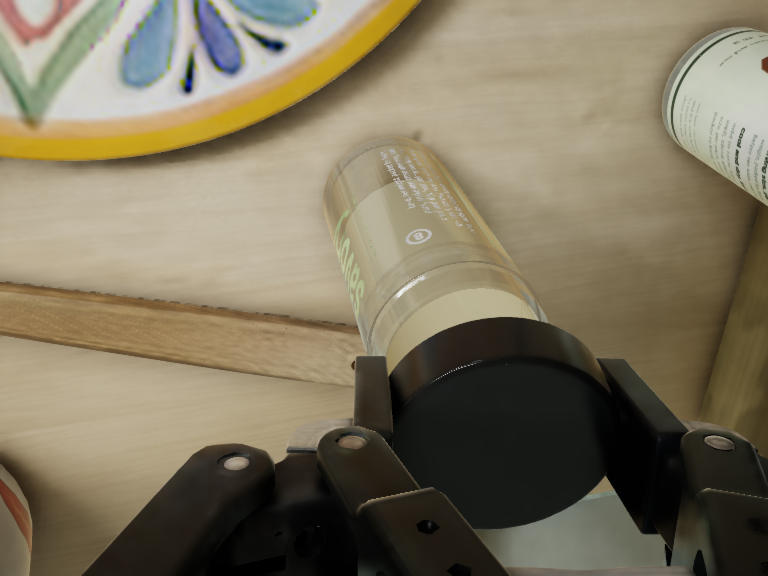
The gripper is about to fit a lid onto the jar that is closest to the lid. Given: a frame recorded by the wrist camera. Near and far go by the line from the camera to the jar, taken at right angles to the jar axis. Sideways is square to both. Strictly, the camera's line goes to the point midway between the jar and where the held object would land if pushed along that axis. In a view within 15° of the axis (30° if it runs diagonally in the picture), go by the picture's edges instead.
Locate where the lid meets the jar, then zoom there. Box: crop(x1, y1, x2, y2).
crop(330, 216, 690, 576)
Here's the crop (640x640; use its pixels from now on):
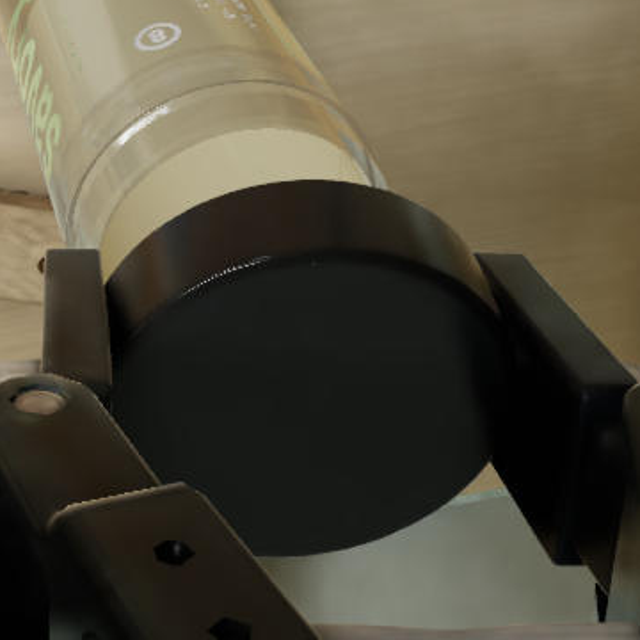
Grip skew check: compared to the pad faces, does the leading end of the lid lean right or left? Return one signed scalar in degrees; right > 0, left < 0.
-1
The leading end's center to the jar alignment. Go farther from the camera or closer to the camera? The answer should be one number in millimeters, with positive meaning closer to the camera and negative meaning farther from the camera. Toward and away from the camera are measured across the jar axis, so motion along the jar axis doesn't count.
-3.9
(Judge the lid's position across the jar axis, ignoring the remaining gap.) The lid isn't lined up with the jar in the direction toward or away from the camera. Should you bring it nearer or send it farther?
Farther
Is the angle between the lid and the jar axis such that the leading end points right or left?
right
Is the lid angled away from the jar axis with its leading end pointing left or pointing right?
right
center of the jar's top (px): (240, 253)
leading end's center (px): (286, 343)
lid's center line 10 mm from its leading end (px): (301, 400)
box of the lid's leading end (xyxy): [85, 177, 489, 482]
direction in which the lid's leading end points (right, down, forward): [-0.05, -0.54, 0.84]
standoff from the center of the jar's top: 23.3 mm
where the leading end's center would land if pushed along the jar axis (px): (232, 233)
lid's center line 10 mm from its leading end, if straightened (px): (314, 398)
